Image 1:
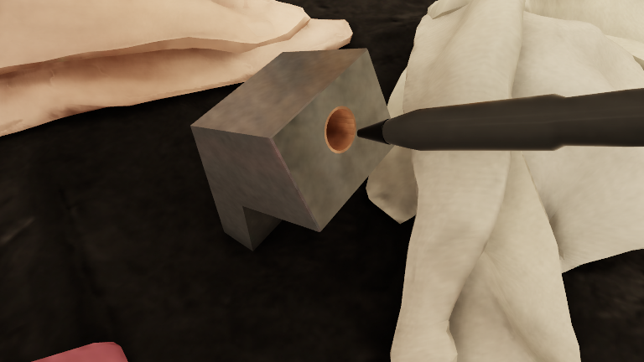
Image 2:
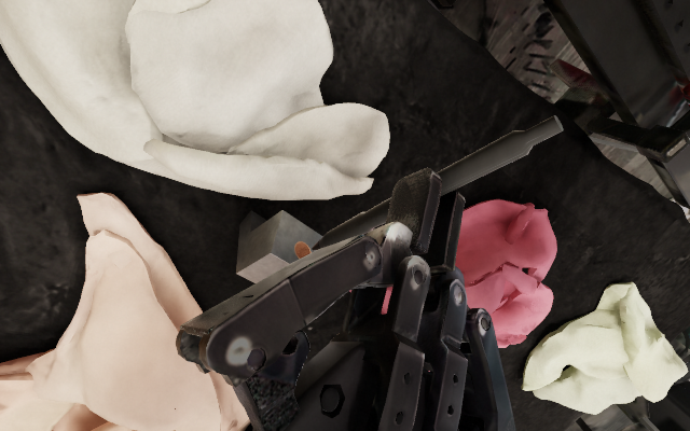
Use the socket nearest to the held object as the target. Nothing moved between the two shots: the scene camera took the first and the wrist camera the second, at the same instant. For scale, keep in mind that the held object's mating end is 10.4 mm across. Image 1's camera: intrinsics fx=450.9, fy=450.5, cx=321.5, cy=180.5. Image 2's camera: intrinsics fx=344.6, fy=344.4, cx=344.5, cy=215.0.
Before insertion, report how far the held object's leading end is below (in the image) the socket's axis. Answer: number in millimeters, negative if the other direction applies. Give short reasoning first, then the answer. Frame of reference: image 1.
Leading end at (359, 133), socket at (340, 129)
Gap along the axis ≈ 8.4 mm
Pushed straight in, it lands at (336, 130)
Its miss has a component of 1.3 px toward the bottom of the picture
Scale that way ≈ 3.55 px/mm
Offset = 1.3 / 3.55 = 0.4 mm
Answer: 0.4
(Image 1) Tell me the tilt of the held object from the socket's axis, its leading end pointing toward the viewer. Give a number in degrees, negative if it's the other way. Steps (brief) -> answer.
If it were straight, the held object would be seen about 51° from end-on
It's seen about 50° from end-on
Its rear end leans 51 - 50 = 1° toward the viewer, so its leading end points away from the viewer
Answer: -1
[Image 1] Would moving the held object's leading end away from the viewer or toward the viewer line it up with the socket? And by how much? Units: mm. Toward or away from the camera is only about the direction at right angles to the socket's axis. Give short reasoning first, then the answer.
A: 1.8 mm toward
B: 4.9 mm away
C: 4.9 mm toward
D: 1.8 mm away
Image 1: leading end at (359, 133), socket at (340, 129)
Image 2: leading end at (313, 249), socket at (303, 251)
Let g be the gap along the axis, d the offset away from image 1's camera, and s the offset downward in image 1
s ≈ 0.4 mm
In image 1 it looks 5.1 mm out along the axis: 0.75 g + 0.66 d = 5.1
In image 2 it looks 1.8 mm across the axis (down is positive): -1.0 d + 0.03 s = 1.8
Solving: g = 8.4 mm, d = -1.8 mm
Answer: D
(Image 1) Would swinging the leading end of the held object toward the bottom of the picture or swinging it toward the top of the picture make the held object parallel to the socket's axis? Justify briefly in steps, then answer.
Leading end at (359, 133)
50 mm back along its center line: (560, 121)
If it were straight, that would be at (558, 157)
The difference has a component of 35.3 px toward the top of the picture
At about 5.26 px/mm, that's 35.3 / 5.26 = 6.7 mm
Its rear end leans asin(6.7 / 50) = 8° that way, so its leading end points toward the bottom of the picture
Answer: up
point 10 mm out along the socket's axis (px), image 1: (368, 133)
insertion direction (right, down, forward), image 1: [-0.71, -0.16, 0.68]
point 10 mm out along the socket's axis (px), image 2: (313, 245)
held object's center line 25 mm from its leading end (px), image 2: (338, 236)
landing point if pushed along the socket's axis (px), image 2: (304, 253)
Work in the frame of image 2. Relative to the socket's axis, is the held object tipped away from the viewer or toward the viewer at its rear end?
toward
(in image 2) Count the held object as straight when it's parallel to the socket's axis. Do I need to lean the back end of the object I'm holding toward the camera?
No.
